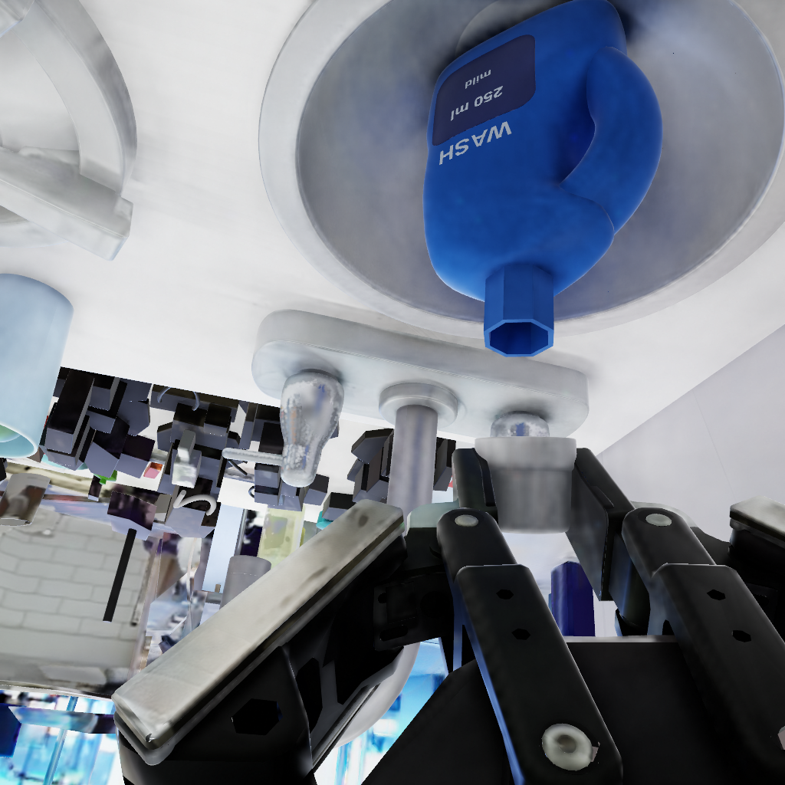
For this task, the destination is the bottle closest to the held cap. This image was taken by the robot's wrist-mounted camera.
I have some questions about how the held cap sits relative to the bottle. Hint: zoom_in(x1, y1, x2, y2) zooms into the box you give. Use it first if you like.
zoom_in(370, 260, 660, 550)
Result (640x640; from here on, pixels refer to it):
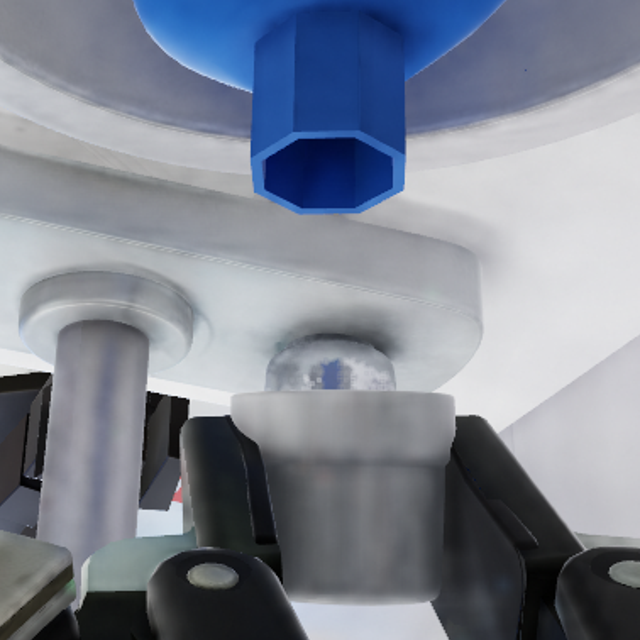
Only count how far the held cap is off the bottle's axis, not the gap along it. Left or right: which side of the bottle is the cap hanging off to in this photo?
right
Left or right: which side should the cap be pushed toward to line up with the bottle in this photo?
left
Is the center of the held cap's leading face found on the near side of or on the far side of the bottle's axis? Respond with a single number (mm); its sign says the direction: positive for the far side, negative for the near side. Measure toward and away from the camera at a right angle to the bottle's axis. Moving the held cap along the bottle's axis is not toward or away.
1.1
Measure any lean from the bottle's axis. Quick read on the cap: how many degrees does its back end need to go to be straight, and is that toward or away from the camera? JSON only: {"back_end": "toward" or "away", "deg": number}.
{"back_end": "toward", "deg": 22}
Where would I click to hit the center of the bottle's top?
(328, 175)
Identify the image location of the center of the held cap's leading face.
(341, 395)
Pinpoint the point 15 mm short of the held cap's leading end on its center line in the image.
(342, 526)
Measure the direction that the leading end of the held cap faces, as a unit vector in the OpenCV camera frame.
[0.01, -0.99, 0.12]
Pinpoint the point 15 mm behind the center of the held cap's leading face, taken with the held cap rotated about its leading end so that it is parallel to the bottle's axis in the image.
(341, 518)
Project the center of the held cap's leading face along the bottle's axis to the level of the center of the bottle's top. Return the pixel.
(340, 179)
